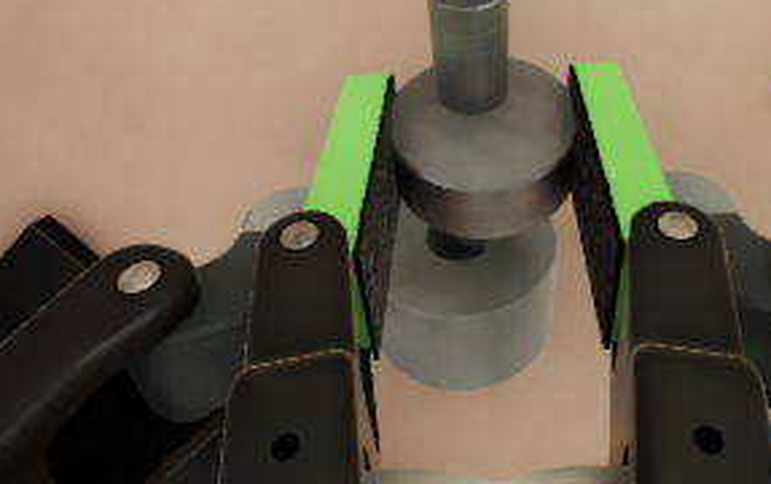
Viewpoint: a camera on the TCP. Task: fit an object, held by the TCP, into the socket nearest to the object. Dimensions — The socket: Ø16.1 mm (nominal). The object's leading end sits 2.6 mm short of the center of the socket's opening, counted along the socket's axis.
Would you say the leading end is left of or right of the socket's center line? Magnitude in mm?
5 mm right

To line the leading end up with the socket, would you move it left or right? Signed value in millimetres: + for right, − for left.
-5

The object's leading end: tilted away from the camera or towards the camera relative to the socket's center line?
Away
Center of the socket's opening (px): [458, 236]
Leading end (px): [478, 227]
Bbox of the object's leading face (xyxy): [453, 207, 502, 248]
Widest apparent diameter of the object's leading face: 49 px
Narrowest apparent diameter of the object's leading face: 40 px
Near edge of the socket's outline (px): [459, 261]
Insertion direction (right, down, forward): [0.03, 0.82, 0.57]
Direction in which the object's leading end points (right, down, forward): [0.04, 0.72, 0.70]
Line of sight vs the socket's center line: 45 degrees
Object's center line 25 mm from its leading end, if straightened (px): [476, 144]
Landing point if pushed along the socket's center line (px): [478, 234]
